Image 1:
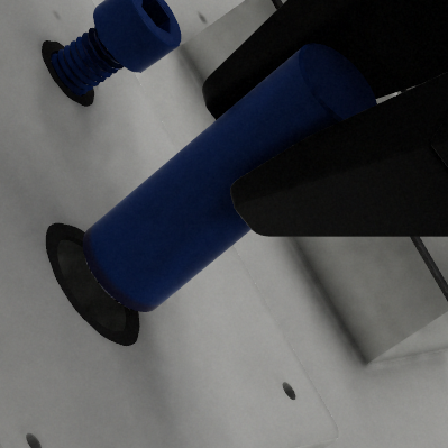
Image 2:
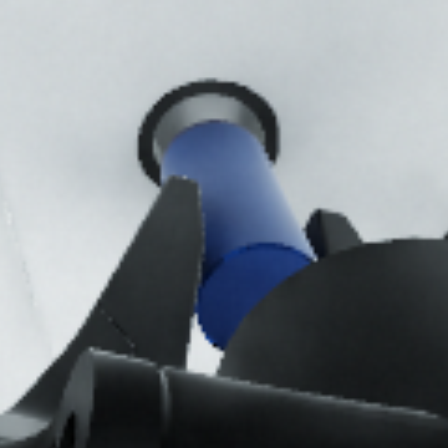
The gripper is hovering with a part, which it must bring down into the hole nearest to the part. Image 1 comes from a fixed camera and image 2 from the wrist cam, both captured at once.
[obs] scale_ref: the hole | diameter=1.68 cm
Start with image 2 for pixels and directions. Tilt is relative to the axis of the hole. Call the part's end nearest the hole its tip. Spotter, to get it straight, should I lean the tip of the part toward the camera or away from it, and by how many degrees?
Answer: Toward the camera, 8°
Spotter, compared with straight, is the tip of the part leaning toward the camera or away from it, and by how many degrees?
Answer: Away from the camera, 8°
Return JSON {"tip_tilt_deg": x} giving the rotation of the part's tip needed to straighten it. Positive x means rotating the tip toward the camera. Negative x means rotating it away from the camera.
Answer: {"tip_tilt_deg": 8}
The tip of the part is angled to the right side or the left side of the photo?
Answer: It is angled to the left side.
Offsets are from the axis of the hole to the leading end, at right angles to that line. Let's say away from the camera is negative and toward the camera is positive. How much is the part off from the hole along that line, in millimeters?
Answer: -2.3 mm
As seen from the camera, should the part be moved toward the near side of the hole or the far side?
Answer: near
